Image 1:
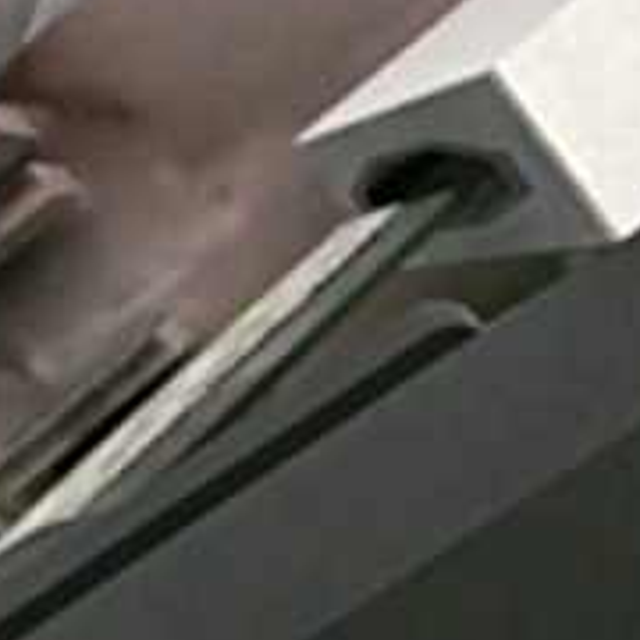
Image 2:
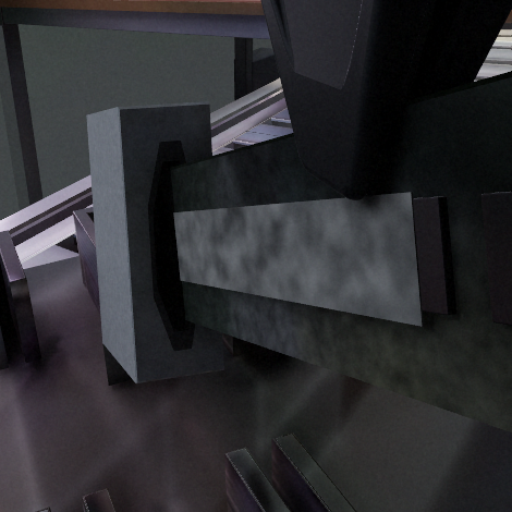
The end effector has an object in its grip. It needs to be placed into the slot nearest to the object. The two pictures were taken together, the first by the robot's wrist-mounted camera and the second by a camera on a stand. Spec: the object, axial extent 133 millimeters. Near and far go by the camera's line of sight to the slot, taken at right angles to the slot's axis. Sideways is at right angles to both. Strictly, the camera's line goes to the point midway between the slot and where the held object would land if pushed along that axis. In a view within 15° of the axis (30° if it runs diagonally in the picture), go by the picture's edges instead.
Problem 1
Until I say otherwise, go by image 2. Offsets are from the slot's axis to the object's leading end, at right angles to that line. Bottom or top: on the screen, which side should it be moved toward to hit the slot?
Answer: bottom

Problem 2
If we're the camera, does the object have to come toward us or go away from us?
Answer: away from us

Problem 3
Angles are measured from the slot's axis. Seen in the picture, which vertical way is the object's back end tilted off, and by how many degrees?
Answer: Up, 7°

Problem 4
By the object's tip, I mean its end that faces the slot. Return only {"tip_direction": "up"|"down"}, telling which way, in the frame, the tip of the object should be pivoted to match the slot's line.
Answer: {"tip_direction": "up"}
